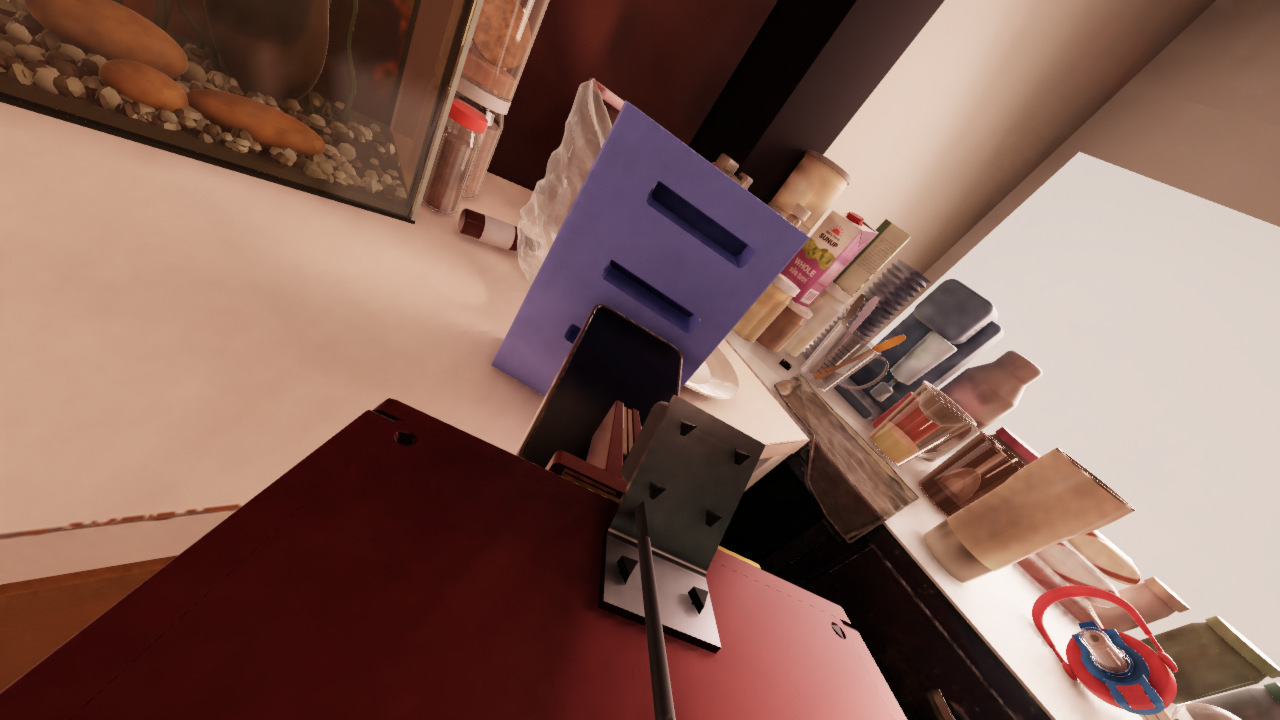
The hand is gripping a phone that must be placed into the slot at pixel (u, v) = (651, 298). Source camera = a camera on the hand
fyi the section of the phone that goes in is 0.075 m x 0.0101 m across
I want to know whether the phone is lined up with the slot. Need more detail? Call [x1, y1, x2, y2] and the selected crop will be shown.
[530, 200, 740, 410]
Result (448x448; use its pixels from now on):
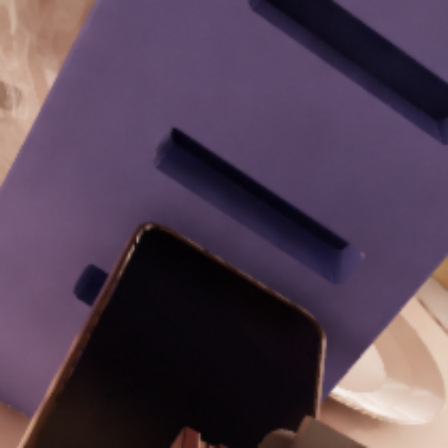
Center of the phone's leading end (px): (232, 277)
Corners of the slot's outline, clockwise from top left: (170, 124), (367, 255), (340, 288), (147, 162)
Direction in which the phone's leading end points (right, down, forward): [0.14, -0.56, 0.82]
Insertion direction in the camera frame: [0.13, -0.47, 0.87]
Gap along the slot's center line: 13.0 mm
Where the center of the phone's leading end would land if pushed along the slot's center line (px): (236, 263)
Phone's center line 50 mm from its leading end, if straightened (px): (209, 346)

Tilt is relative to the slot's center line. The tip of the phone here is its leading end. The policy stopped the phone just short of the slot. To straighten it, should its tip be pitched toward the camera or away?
Its tip should be pitched away from the camera.

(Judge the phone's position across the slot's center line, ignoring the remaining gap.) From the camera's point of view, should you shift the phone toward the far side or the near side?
The near side
